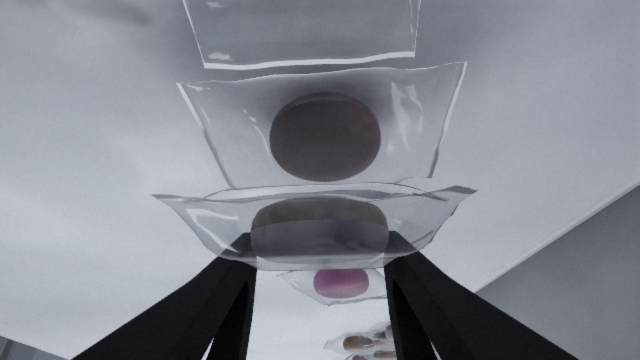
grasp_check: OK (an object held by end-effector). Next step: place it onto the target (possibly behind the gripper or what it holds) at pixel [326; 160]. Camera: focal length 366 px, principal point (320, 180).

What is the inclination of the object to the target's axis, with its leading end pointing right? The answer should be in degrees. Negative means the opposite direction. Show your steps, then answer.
Leading end at (318, 205)
10 mm back along its center line: (319, 236)
If it were straight, that would be at (319, 234)
The difference has a component of 0.1 px left
At about 3.31 px/mm, that's 0.1 / 3.31 = 0.0 mm
Its tail end leans asin(0.0 / 10) = 0° that way
=> 0
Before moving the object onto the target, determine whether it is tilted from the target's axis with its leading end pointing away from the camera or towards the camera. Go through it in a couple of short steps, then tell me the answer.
If it were straight, the object would be seen about 60° from end-on
It's seen about 76° from end-on
Its tail end leans 76 - 60 = 16° away from the camera, so its leading end points towards the camera
=> towards
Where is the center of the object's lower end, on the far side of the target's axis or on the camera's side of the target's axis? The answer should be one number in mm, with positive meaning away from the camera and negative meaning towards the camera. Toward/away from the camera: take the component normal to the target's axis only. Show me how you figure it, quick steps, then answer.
Leading end at (318, 205), target at (326, 160)
Gap along the axis ≈ 22.0 mm
Pushed straight on, it lands at (317, 150)
Its miss has a component of 10.1 px towards the camera
Scale that way ≈ 1.73 px/mm
Offset = 10.1 / 1.73 = 5.8 mm
=> -5.8
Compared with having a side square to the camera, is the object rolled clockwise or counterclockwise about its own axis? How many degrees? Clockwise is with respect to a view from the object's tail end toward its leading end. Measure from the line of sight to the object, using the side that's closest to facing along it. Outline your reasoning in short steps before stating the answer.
Across its leading end, its midline runs from (238, 207) to (399, 202)
Square to the camera, that would run from (237, 207) to (398, 203)
So it's rolled about 2° counterclockwise
=> 2° counterclockwise
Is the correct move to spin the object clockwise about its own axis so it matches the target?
no
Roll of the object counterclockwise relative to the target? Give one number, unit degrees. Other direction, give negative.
-2
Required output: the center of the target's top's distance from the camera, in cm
13.2 cm
